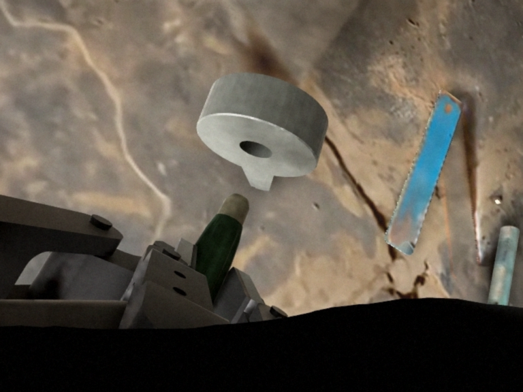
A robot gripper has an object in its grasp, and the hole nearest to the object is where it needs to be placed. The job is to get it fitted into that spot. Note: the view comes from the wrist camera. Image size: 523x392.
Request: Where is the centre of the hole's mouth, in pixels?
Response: (255, 149)
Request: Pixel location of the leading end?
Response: (240, 197)
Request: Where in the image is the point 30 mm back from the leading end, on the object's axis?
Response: (209, 260)
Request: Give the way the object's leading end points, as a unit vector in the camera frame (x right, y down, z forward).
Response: [0.37, -0.80, 0.48]
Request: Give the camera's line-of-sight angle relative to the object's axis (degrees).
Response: 63°
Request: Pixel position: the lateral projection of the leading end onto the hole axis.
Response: (238, 202)
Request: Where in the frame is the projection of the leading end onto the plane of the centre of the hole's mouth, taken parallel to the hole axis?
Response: (259, 142)
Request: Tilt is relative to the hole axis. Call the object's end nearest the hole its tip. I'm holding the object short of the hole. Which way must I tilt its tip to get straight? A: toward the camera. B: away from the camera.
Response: A
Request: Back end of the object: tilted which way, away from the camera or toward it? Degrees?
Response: Toward the camera, 12°
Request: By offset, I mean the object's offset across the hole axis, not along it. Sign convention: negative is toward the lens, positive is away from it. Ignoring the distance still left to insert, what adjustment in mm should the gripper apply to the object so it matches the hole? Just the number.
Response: 9
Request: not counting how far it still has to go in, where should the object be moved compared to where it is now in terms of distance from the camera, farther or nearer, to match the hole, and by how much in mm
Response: farther, 9 mm
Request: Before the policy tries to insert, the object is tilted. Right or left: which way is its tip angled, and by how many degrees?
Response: Right, 7 degrees
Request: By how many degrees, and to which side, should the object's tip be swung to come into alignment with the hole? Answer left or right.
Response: 7 degrees, left
